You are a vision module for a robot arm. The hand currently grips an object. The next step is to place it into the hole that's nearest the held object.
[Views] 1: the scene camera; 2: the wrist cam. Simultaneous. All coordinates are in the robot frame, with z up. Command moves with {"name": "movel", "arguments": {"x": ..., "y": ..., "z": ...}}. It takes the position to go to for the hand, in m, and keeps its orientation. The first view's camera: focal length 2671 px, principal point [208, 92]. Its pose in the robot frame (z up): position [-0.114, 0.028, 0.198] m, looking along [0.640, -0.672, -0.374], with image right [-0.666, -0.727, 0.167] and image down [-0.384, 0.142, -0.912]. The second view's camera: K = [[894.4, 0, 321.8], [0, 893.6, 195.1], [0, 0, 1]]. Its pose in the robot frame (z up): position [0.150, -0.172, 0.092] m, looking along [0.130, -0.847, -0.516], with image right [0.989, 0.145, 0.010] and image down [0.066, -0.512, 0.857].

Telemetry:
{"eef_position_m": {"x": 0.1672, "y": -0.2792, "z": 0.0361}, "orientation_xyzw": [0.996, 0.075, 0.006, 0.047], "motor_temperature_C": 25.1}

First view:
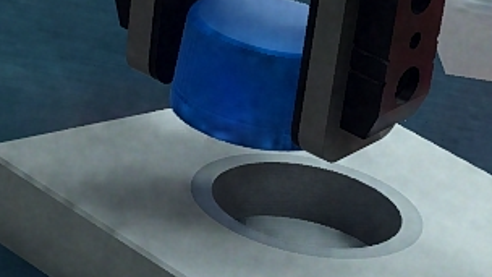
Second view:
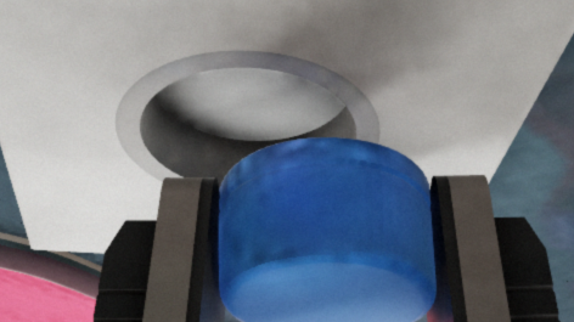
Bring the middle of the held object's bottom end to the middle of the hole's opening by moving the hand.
{"name": "movel", "arguments": {"x": 0.1565, "y": -0.2842, "z": 0.0237}}
